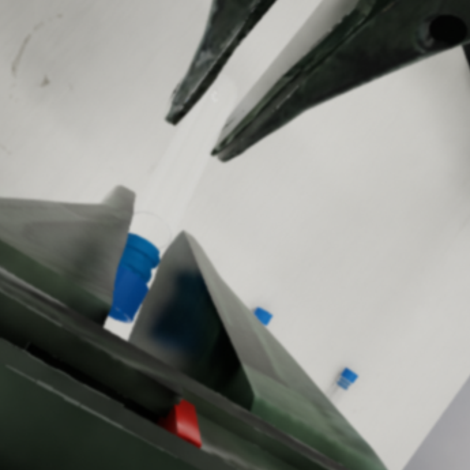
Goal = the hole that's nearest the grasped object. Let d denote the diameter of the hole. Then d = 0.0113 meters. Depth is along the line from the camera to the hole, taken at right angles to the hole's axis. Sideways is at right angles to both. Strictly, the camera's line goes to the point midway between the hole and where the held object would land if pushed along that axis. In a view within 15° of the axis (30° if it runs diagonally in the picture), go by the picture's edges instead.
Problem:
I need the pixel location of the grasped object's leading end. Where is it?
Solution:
(141, 244)
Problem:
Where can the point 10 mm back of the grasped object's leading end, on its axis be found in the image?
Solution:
(120, 282)
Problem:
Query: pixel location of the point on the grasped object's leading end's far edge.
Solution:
(138, 250)
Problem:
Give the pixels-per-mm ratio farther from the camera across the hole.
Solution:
2.8
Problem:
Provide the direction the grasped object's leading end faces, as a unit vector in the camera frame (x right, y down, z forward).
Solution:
[0.45, -0.84, 0.31]
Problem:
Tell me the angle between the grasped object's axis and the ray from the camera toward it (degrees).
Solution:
72°
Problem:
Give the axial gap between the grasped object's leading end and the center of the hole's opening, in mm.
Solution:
12 mm
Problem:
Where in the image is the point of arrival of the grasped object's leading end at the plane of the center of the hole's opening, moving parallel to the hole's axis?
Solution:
(158, 211)
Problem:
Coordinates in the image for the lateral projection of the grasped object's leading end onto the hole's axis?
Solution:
(131, 264)
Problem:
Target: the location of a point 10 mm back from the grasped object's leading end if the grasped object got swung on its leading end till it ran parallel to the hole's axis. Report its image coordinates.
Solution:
(125, 274)
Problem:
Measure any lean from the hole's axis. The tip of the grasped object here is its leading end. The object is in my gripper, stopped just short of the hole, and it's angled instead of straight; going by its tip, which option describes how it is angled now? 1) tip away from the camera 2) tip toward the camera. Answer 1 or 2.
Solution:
2
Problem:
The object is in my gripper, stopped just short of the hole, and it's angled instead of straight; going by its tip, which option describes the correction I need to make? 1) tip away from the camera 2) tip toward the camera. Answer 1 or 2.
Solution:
1
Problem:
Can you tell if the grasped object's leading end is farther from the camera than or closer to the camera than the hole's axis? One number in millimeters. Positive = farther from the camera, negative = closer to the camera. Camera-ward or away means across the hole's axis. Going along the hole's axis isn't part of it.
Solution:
-8
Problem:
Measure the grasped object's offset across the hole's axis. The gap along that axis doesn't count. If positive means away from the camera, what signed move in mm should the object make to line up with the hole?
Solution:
+8 mm
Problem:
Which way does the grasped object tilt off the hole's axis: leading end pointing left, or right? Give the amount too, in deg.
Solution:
Right, 2°
